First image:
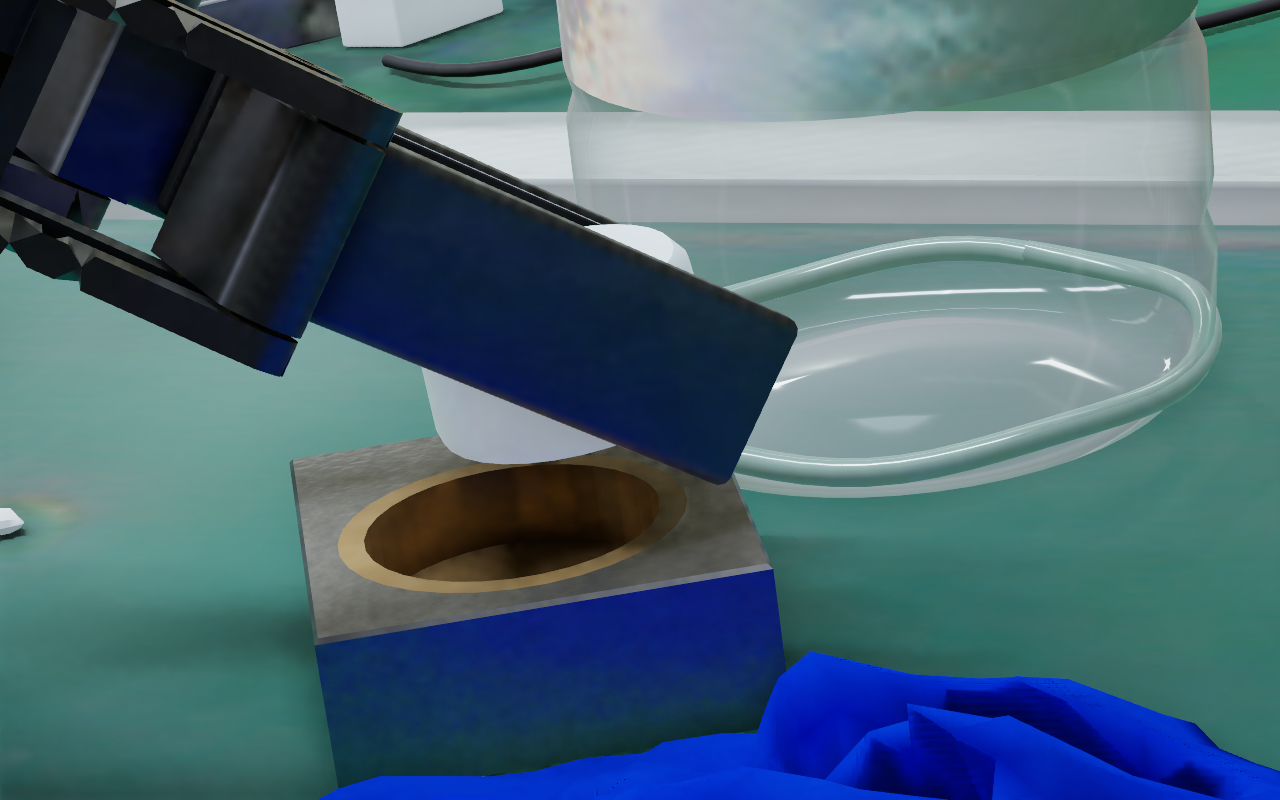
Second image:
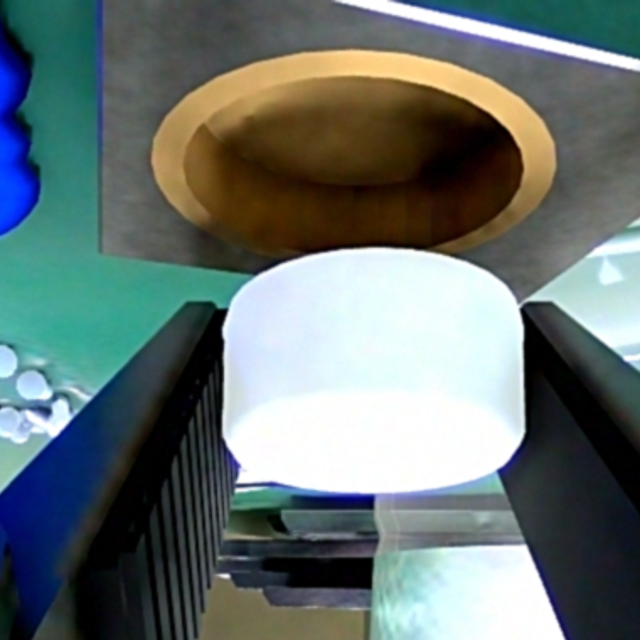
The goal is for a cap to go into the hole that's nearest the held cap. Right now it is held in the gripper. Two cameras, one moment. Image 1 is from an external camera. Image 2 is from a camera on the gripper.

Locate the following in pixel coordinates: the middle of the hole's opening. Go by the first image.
(512, 521)
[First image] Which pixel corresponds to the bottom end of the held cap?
(579, 402)
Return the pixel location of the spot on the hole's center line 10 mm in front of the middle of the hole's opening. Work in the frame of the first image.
(501, 446)
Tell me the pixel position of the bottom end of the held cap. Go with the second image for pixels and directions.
(371, 325)
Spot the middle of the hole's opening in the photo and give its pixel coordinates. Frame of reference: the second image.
(352, 184)
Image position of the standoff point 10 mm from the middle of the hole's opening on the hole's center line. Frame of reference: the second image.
(350, 270)
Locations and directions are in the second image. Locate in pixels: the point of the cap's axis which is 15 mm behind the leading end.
(372, 441)
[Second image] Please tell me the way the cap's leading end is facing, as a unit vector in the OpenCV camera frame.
[0.01, -0.97, 0.26]
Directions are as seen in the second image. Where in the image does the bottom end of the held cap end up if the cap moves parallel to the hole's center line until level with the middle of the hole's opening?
(373, 234)
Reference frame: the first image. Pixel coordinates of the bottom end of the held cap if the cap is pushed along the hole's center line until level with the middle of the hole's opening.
(591, 490)
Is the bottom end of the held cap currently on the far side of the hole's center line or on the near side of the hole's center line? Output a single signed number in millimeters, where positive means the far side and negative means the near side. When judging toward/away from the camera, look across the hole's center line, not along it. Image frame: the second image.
11.9
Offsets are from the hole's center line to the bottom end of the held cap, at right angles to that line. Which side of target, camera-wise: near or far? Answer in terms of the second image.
Far.
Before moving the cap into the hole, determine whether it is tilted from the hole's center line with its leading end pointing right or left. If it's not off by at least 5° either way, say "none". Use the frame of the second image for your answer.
none
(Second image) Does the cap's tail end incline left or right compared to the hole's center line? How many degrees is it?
Right, 1°
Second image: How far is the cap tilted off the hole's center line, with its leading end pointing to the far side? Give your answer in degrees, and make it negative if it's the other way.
6
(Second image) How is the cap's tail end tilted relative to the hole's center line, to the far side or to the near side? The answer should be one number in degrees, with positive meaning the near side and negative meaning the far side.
6
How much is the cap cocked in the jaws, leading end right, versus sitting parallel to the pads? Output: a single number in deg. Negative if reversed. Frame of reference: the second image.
0
